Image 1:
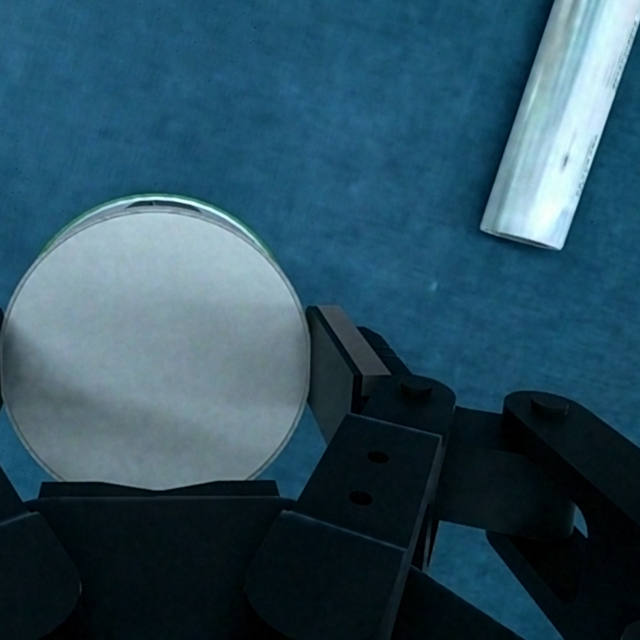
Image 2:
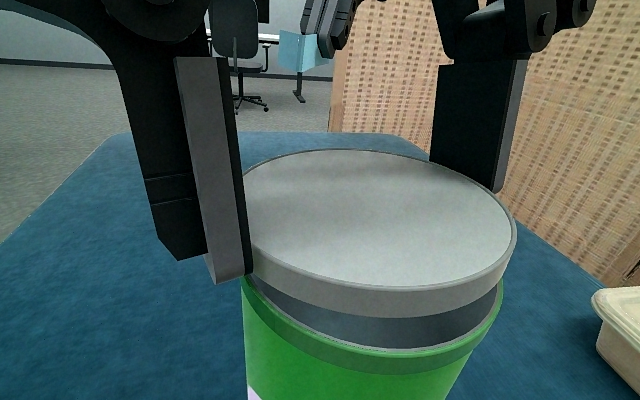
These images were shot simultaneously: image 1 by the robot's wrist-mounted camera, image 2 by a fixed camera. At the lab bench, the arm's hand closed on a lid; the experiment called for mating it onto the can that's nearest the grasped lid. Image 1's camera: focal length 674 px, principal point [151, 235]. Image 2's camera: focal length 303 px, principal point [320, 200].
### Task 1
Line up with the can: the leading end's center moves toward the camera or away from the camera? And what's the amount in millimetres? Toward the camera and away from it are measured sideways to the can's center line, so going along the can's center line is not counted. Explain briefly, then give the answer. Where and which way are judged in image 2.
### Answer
Image 2: leading end at [361, 213], can at [366, 236]
Image 1: leading end at [154, 356], can at [155, 335]
Let g be the gap along the axis, d the offset away from image 2's camera, and s the offset to the right in image 2
s ≈ -2.4 mm
In image 2 it looks 5.8 mm out along the axis: 0.81 g + 0.59 d + 0.01 s = 5.8
In image 1 it looks 0.1 mm across the axis (right is positive): -0.63 d - 0.78 s = 0.1
Solving: g = 5.1 mm, d = 2.8 mm
So: 2.8 mm toward
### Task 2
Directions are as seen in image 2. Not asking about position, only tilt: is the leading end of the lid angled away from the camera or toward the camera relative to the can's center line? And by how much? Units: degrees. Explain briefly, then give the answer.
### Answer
Leading end at [361, 213]
10 mm back along its center line: [365, 179]
If it were straight, that would be at [368, 180]
The difference has a component of 0.5 px away from the camera
At about 1.71 px/mm, that's 0.5 / 1.71 = 0.3 mm
Its rear end leans asin(0.3 / 10) = 2° that way, so its leading end points toward the camera
So: 2° toward
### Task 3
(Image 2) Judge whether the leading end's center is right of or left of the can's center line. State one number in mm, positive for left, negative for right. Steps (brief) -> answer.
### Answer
Leading end at [361, 213], can at [366, 236]
Gap along the axis ≈ 5.1 mm
Pushed straight on, it lands at [358, 228]
Its miss has a component of 8.8 px left
Scale that way ≈ 3.7 px/mm
Offset = 8.8 / 3.7 = 2.4 mm
So: +2.4
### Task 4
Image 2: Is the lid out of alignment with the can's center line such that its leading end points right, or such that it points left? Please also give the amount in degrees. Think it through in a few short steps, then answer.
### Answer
Leading end at [361, 213]
10 mm back along its center line: [365, 179]
If it were straight, that would be at [368, 180]
The difference has a component of 2.3 px left
At about 3.98 px/mm, that's 2.3 / 3.98 = 0.6 mm
Its rear end leans asin(0.6 / 10) = 3° that way, so its leading end points right
So: 3° right
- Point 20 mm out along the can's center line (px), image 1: [154, 355]
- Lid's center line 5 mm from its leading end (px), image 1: [154, 362]
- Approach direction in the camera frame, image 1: [0.02, -0.06, 1.00]
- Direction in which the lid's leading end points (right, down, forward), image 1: [0.00, -0.12, 0.99]
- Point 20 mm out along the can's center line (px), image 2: [380, 168]
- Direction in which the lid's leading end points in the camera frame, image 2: [-0.04, 0.88, 0.47]
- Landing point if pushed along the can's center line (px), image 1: [154, 351]
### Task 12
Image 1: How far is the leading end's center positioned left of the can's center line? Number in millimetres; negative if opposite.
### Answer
+0.2
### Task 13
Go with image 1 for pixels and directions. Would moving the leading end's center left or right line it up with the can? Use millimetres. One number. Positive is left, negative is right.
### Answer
-0.2
